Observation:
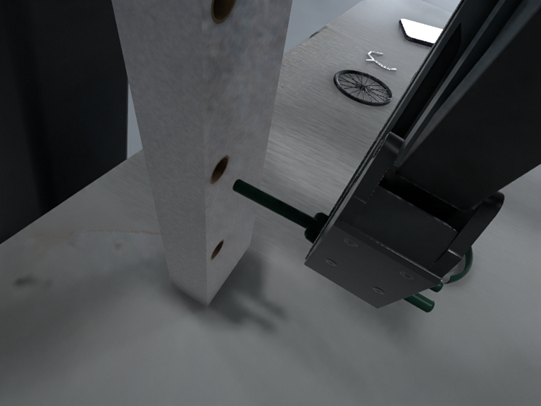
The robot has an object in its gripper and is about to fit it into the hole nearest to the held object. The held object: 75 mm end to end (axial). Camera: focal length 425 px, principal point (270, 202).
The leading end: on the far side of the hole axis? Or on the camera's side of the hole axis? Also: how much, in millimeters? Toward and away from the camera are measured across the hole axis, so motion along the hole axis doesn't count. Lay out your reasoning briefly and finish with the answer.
Leading end at (234, 183), hole at (219, 169)
Gap along the axis ≈ 5.7 mm
Pushed straight in, it lands at (220, 175)
Its miss has a component of 3.3 px away from the camera
Scale that way ≈ 0.95 px/mm
Offset = 3.3 / 0.95 = 3.5 mm
Answer: 3.5 mm to the far side
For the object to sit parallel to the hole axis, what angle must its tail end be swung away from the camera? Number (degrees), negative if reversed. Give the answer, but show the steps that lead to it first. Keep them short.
If it were straight, the object would be seen about 74° from end-on
It's seen about 78° from end-on
Its tail end leans 78 - 74 = 4° away from the camera, so its leading end points towards the camera
Answer: -4
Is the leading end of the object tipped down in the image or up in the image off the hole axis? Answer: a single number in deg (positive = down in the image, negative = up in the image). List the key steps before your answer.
Leading end at (234, 183)
50 mm back along its center line: (367, 259)
If it were straight, that would be at (369, 258)
The difference has a component of 1.1 px down in the image
At about 3.16 px/mm, that's 1.1 / 3.16 = 0.3 mm
Its tail end leans asin(0.3 / 50) = 0° that way
Answer: 0
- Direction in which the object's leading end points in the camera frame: [-0.87, -0.49, 0.11]
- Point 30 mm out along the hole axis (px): (299, 213)
